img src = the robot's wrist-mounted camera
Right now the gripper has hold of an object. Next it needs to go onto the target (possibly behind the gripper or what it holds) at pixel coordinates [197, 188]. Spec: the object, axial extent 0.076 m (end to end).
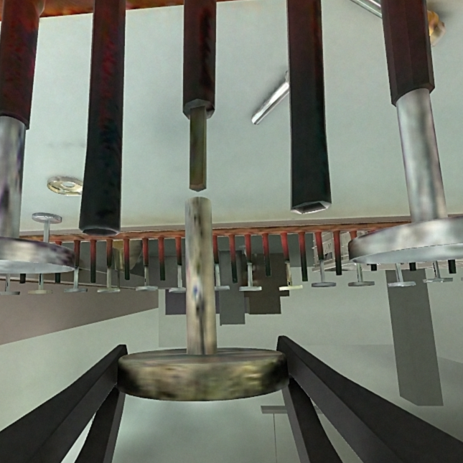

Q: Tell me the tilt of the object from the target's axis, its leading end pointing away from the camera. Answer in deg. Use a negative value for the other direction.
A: +7
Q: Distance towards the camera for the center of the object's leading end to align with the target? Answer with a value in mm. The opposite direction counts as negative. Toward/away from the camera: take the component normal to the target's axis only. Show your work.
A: Leading end at (198, 203), target at (197, 188)
Gap along the axis ≈ 7.4 mm
Pushed straight on, it lands at (197, 188)
Its miss has a component of 0.5 px towards the camera
Scale that way ≈ 0.87 px/mm
Offset = 0.5 / 0.87 = 0.6 mm
So: -0.6
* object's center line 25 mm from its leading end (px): (199, 254)
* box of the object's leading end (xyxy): [184, 196, 211, 209]
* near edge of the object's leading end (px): (197, 196)
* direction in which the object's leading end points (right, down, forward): [-0.03, -0.97, 0.25]
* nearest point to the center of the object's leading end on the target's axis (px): (198, 203)
